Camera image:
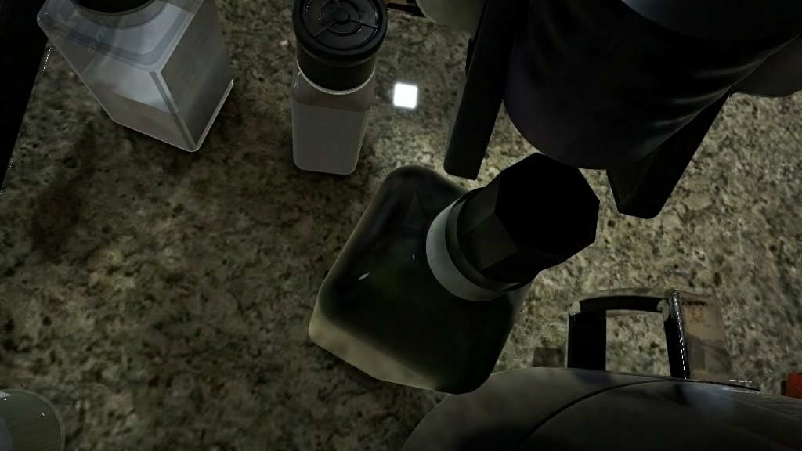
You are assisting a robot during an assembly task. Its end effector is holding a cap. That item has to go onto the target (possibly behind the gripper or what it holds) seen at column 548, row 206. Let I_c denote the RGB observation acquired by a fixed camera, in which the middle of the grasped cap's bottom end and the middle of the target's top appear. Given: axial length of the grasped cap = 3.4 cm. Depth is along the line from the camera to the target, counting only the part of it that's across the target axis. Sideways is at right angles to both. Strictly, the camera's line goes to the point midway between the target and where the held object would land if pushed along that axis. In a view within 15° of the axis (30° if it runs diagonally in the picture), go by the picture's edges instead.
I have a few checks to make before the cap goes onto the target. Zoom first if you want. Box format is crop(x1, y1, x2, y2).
crop(352, 0, 802, 450)
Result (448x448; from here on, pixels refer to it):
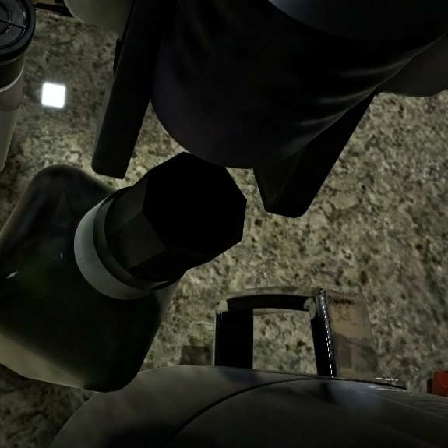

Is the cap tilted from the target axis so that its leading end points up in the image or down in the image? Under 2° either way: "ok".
Down

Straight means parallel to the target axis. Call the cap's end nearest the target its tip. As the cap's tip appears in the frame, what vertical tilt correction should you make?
Tip tilted up

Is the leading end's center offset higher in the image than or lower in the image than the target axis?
Higher

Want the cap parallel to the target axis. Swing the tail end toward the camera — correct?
No

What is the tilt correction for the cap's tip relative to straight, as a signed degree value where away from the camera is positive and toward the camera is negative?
-7°
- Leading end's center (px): x=234, y=88
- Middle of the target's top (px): x=196, y=205
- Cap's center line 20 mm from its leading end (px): x=290, y=12
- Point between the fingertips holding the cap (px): x=190, y=170
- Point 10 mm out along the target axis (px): x=218, y=190
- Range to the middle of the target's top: 11.7 cm
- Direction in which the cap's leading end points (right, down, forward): [-0.03, 0.27, 0.96]
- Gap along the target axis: 27.0 mm
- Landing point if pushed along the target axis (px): x=171, y=148
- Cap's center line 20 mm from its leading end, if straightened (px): x=311, y=15
